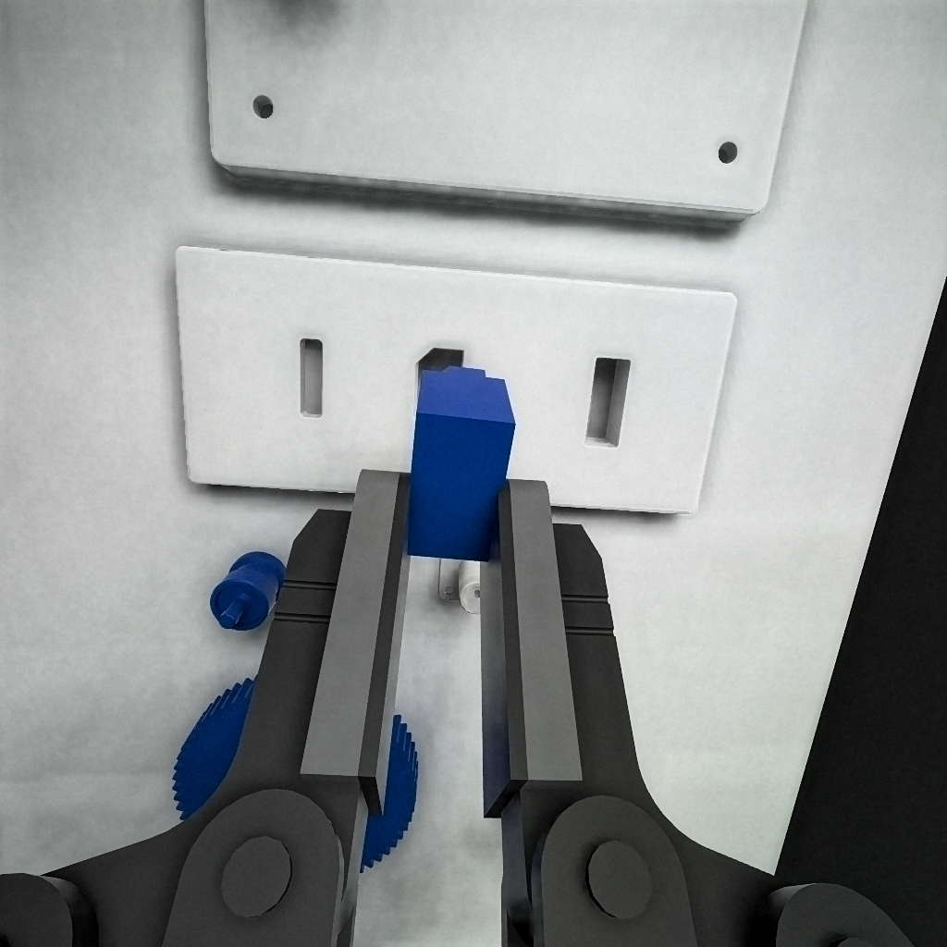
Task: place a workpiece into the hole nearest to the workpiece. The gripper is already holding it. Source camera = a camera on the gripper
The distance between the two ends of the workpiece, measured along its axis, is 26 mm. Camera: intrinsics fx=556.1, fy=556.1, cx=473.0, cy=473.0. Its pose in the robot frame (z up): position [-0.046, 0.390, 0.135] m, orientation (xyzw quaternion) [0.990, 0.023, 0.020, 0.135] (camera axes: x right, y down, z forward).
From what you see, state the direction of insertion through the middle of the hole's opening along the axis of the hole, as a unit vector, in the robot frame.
[0.00, 0.00, -1.00]

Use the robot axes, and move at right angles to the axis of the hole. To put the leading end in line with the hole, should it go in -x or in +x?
-x

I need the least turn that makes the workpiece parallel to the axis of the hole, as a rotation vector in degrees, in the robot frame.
[-13, -1, 0]

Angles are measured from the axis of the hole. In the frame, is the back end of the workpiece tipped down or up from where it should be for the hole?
down
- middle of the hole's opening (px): [437, 392]
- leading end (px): [455, 414]
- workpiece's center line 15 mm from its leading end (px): [455, 453]
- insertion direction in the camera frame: [-0.03, -0.27, 0.96]
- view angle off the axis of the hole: 8°
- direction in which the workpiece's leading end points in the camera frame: [-0.03, -0.48, 0.88]

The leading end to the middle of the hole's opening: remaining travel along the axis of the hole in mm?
Unclear from nearly end-on: roughly 21 to 35 mm. A side view would settle it.
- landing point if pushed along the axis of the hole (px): [454, 392]
